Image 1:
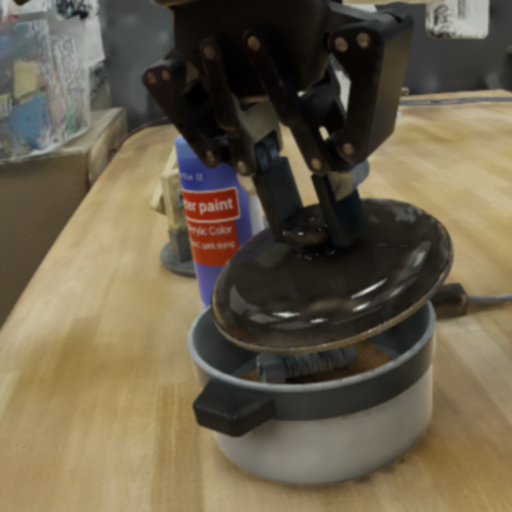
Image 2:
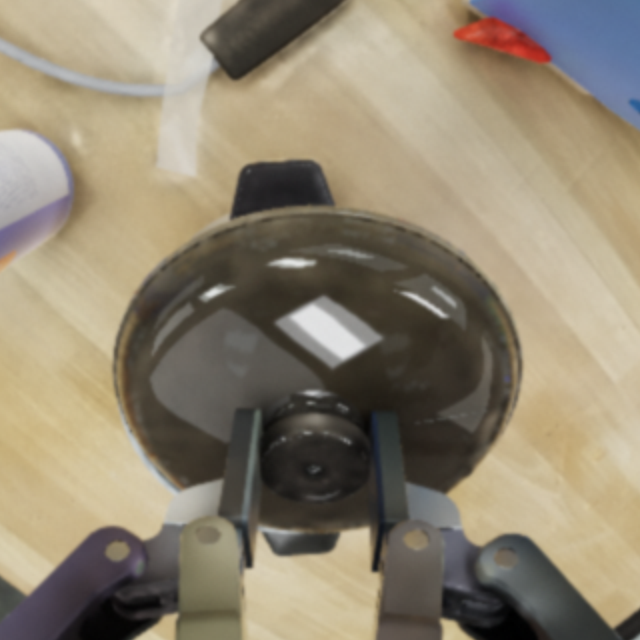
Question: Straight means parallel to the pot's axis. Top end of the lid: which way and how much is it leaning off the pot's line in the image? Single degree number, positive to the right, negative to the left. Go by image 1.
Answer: -11°
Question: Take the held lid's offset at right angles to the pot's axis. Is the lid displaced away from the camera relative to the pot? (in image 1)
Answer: Yes
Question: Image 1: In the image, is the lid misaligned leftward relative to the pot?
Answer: No
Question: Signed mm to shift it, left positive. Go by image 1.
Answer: 12.4 mm
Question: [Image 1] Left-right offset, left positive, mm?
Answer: -12.4 mm
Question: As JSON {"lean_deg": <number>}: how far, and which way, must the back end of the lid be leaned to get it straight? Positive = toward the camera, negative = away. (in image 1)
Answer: {"lean_deg": -7}
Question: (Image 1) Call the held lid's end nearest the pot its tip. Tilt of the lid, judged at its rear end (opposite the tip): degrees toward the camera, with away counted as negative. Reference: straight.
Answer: 7°
